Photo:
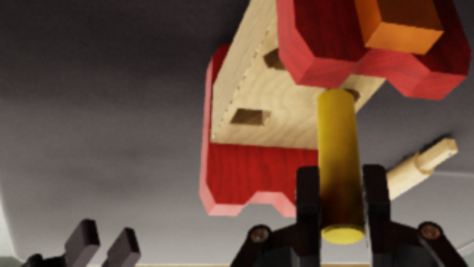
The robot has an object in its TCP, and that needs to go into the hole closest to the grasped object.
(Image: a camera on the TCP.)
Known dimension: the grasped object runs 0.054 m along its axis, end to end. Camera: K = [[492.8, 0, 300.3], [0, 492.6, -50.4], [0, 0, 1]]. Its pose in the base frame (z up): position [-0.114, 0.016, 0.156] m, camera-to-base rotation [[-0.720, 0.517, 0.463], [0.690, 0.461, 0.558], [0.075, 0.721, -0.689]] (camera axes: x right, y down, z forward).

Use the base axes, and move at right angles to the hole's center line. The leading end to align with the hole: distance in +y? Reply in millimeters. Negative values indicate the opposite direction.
5.1
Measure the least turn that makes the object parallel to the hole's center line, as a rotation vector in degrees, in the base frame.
[-8, 1, 0]
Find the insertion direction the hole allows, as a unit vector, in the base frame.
[0.00, 0.00, -1.00]
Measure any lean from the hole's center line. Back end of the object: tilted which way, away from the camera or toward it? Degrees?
Toward the camera, 7°
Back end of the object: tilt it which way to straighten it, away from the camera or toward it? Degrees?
Away from the camera, 7°
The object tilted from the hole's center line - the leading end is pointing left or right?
right
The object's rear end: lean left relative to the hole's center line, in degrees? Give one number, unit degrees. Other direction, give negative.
4
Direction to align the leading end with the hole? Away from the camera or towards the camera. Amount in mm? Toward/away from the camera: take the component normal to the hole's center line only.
away, 4.2 mm
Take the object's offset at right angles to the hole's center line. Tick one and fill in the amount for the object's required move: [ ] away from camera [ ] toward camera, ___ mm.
Away from camera, 4.2 mm
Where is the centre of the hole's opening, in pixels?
(342, 98)
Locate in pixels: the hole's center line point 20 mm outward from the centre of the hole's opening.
(348, 144)
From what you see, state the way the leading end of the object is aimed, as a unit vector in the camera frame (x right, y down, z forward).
[0.00, -0.64, 0.77]
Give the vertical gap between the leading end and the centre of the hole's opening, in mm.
1.5 mm
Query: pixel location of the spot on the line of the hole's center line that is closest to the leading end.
(342, 101)
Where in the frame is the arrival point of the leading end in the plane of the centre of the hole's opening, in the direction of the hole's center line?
(334, 94)
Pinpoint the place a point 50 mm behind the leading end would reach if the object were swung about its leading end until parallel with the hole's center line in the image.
(352, 229)
